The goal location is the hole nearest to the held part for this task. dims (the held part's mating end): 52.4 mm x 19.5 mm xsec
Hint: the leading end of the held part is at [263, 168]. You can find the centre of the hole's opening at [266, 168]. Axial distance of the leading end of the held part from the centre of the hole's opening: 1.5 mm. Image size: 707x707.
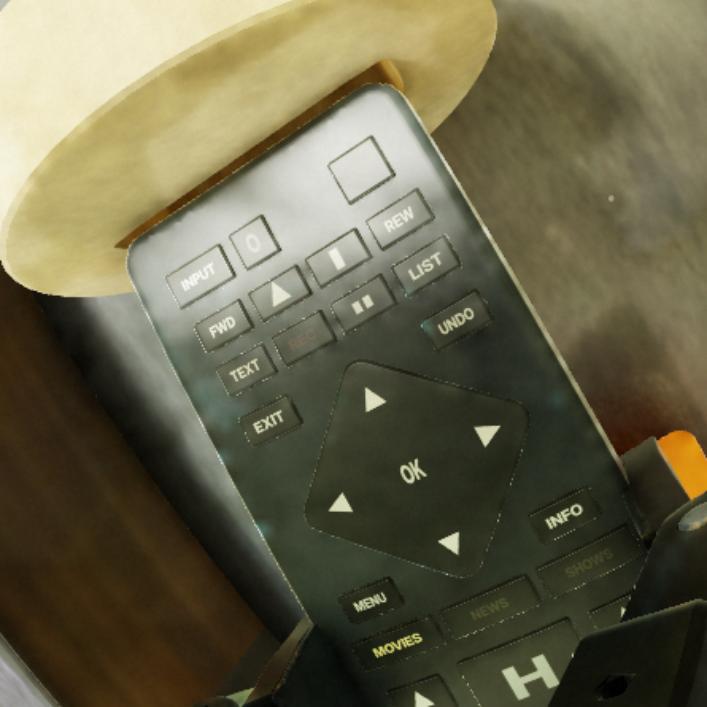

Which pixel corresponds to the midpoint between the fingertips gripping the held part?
[508, 568]

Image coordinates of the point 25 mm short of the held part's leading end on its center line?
[337, 304]

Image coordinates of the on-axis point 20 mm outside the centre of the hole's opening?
[323, 270]

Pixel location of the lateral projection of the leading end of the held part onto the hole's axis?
[270, 175]

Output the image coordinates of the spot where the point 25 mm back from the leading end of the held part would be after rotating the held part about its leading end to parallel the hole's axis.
[338, 303]

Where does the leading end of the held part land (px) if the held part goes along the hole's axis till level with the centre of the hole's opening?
[259, 161]

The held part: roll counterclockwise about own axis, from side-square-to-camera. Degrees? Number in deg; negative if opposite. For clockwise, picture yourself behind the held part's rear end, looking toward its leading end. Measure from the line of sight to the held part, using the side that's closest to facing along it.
17.5

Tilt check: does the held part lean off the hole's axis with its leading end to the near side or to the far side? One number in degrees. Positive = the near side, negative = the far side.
3.1

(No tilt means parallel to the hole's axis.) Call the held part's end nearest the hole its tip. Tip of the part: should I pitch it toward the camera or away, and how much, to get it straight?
Away, 3.1°

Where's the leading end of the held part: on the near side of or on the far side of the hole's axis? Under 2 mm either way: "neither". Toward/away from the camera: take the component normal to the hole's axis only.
Near side

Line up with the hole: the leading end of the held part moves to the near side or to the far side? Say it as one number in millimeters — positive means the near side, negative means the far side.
-5
